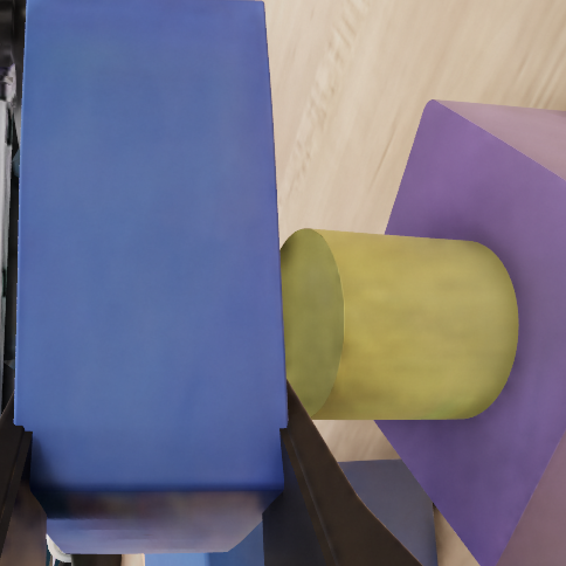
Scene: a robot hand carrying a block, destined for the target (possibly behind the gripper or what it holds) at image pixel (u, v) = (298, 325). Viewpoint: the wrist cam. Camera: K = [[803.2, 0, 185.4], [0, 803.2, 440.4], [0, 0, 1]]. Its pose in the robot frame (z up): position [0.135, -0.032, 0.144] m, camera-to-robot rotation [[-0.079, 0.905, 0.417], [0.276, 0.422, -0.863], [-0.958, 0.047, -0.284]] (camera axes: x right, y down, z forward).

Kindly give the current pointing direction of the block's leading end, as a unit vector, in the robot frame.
[-0.06, 0.22, -0.97]
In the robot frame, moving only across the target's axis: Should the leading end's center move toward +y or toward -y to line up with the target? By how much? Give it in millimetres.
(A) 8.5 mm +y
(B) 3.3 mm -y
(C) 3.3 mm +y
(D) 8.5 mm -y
D
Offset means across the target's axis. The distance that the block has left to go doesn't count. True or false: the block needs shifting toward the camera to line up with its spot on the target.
False
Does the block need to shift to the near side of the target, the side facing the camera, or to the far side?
far
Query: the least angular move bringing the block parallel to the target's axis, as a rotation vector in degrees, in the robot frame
[-12, -3, 0]
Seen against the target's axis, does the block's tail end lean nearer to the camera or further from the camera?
Further
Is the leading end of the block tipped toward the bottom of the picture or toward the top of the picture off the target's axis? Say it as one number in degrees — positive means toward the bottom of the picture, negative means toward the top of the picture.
0.4
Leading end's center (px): (244, 325)
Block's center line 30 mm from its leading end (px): (82, 325)
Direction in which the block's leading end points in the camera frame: [1.00, -0.01, 0.07]
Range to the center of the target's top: 16.6 cm
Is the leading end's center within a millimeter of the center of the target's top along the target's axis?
No
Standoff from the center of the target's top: 15.1 mm
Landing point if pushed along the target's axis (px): (318, 324)
